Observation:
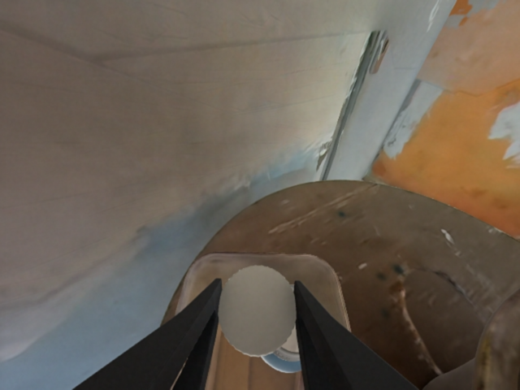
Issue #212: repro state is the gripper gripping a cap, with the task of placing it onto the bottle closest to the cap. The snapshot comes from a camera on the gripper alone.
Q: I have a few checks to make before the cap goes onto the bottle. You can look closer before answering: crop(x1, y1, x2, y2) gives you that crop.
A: crop(150, 170, 370, 390)
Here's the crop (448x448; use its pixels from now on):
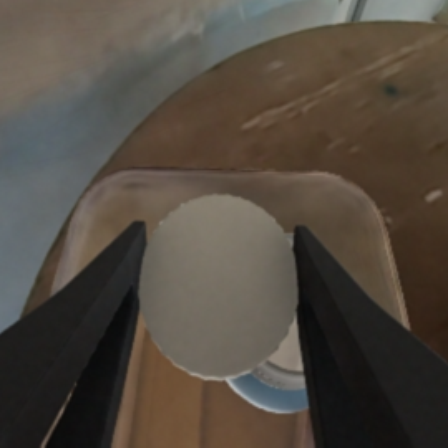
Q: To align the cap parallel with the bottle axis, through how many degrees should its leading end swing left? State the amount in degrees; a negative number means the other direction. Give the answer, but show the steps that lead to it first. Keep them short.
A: Leading end at (218, 284)
10 mm back along its center line: (218, 276)
If it were straight, that would be at (218, 276)
The difference has a component of 0.1 px right
At about 3.84 px/mm, that's 0.1 / 3.84 = 0.0 mm
Its tail end leans asin(0.0 / 10) = 0° that way
Answer: 0
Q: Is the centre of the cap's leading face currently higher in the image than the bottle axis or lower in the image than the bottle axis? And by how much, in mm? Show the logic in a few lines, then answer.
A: Leading end at (218, 284), bottle at (292, 297)
Gap along the axis ≈ 2.3 mm
Pushed straight on, it lands at (218, 286)
Its miss has a component of 11.5 px up in the image
Scale that way ≈ 4.13 px/mm
Offset = 11.5 / 4.13 = 2.8 mm
Answer: higher, 2.8 mm
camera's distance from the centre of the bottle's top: 12.9 cm
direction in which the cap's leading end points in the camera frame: [-0.01, 0.67, 0.74]
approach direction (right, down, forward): [0.00, 0.67, 0.74]
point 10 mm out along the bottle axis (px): (298, 290)
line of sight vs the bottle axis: 13°
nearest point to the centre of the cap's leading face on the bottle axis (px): (294, 296)
